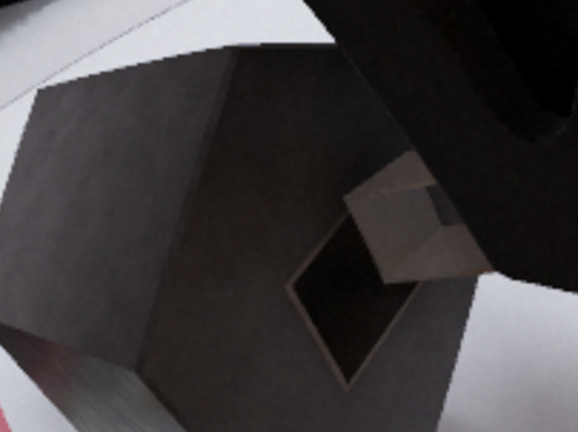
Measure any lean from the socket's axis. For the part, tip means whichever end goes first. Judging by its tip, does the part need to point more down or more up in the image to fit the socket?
up
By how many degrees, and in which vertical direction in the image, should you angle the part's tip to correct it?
12° up
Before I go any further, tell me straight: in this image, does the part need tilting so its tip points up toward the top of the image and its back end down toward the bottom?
Yes
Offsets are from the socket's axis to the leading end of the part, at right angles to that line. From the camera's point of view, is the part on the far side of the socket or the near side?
The far side
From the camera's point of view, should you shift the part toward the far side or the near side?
The near side
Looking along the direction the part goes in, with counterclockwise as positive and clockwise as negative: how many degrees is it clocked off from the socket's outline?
-13°
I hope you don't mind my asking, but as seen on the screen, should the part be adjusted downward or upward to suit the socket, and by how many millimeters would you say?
Downward, 7.8 mm
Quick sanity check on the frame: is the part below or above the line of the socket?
Above
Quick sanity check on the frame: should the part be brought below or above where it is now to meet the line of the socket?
Below
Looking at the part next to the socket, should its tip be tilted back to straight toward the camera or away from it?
Its tip should be tilted back toward the camera.
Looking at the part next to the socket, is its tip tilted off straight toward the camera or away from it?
Its tip is tilted off away from the camera.
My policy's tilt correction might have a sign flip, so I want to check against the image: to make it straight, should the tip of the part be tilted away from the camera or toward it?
The tip should be tilted toward the camera.
